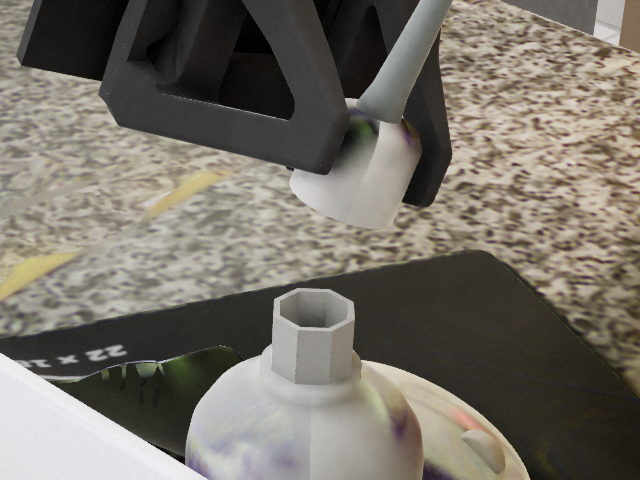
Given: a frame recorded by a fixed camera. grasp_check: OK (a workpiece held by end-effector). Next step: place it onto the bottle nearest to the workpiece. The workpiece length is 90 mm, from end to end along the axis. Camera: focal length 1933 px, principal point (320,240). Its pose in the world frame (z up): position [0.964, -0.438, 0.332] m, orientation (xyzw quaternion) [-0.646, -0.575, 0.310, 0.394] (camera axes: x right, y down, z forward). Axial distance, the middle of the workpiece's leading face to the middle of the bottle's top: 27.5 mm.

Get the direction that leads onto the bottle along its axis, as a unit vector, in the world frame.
[0.00, 0.00, -1.00]
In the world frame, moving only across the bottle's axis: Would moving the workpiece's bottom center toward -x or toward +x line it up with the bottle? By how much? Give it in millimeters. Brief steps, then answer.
Move to the right ≈ -4.6 mm, along [0.18, 0.98, 0.00]
Move away from the viewer ≈ -2.3 mm, along [-0.98, 0.18, 0.00]
x: -4.6 × 0.18 + -2.3 × -0.98 = 1.4 mm
Answer: +x, 1.4 mm
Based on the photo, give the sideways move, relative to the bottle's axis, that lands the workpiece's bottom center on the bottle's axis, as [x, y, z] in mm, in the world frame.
[1.4, -5.0, 0.0]
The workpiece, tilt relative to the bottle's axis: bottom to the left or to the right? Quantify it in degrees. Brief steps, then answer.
Bottom at (341,201)
30 mm back along its center line: (389,82)
If it were straight, that would be at (349,81)
The difference has a component of 40.2 px to the right
At about 4.56 px/mm, that's 40.2 / 4.56 = 8.8 mm
Its top leans asin(8.8 / 30) = 17° that way, so its bottom points to the left
Answer: Left, 17°
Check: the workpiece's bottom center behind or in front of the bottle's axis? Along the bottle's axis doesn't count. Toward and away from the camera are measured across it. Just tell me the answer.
Behind
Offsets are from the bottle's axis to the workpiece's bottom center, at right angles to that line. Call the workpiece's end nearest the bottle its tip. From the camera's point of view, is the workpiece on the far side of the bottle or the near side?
The far side
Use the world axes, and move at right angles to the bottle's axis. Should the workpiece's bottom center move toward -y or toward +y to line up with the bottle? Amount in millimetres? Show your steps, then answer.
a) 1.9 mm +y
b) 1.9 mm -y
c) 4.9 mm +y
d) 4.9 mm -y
Move to the right ≈ -4.6 mm, along [0.18, 0.98, 0.00]
Move away from the viewer ≈ -2.3 mm, along [-0.98, 0.18, 0.00]
y: -4.6 × 0.98 + -2.3 × 0.18 = -4.9 mm
Answer: d
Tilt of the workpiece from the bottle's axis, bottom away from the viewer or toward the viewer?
Toward
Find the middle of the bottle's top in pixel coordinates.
(314,308)
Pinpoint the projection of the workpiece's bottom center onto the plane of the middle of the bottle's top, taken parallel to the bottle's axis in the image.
(334,305)
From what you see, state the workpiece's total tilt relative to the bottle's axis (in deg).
19°
